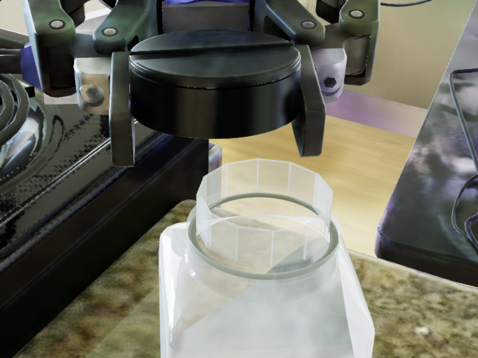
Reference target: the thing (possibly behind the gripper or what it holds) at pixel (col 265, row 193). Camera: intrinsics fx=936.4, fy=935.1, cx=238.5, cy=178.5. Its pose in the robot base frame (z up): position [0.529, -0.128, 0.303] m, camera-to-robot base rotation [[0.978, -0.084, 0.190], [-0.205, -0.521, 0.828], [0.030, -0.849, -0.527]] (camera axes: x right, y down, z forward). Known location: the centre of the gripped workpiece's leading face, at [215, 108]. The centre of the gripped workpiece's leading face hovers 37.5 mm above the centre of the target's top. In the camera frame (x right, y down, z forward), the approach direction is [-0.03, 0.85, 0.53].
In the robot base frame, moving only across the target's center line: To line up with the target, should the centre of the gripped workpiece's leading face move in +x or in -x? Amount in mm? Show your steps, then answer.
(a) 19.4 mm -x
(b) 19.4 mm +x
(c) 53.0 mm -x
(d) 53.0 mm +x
Move right ≈ 18.1 mm, along [0.97, -0.23, 0.00]
Move away from the camera ≈ 8.0 mm, along [0.23, 0.97, 0.00]
x: 18.1 × 0.97 + 8.0 × 0.23 = 19.4 mm
Answer: b
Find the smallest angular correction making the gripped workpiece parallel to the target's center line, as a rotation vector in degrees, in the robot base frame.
[8, 0, 0]
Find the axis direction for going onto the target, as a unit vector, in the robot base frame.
[0.00, 0.00, -1.00]
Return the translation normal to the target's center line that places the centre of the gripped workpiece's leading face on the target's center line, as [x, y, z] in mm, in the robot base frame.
[19.5, 3.7, 0.0]
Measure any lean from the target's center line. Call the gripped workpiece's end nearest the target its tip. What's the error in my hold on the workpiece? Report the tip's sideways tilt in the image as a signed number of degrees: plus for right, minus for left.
2°
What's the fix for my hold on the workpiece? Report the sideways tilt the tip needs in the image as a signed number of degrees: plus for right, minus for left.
-2°
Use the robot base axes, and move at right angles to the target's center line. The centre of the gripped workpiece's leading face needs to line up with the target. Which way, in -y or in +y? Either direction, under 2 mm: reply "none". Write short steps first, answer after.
Move right ≈ 18.1 mm, along [0.97, -0.23, 0.00]
Move away from the camera ≈ 8.0 mm, along [0.23, 0.97, 0.00]
y: 18.1 × -0.23 + 8.0 × 0.97 = 3.6 mm
Answer: +y
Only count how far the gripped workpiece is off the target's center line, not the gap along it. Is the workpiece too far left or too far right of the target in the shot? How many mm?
Left, 18.1 mm
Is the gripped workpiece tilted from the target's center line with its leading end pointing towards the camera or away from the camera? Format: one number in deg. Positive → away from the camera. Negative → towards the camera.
-7
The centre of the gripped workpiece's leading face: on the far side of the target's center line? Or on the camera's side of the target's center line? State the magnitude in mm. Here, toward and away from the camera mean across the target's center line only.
8.0 mm to the camera's side
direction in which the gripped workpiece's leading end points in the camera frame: [0.00, 0.91, 0.41]
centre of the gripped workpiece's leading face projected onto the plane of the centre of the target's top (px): [213, 203]
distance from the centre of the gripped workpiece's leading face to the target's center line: 19.8 mm
